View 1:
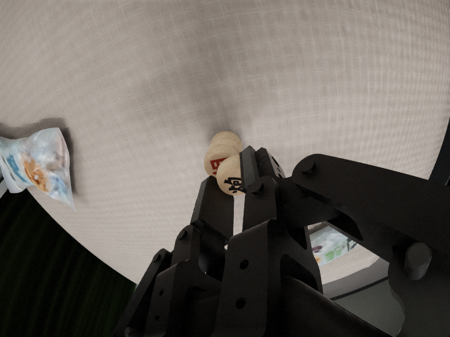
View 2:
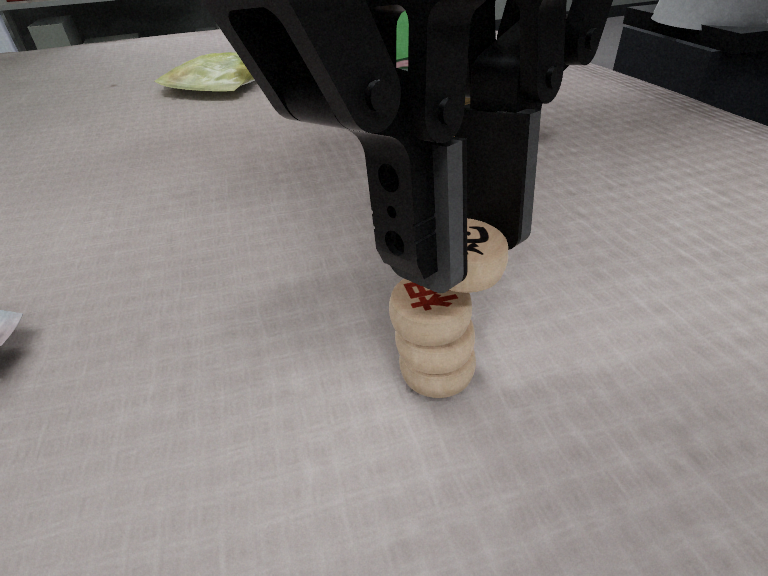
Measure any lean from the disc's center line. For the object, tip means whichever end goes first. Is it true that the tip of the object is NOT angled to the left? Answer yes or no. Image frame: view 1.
no
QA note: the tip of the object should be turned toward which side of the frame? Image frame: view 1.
Right
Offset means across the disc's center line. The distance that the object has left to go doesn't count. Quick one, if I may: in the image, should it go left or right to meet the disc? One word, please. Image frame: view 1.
left
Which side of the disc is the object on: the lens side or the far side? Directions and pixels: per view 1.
the lens side
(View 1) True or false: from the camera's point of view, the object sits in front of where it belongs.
True
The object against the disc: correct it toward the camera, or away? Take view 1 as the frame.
away
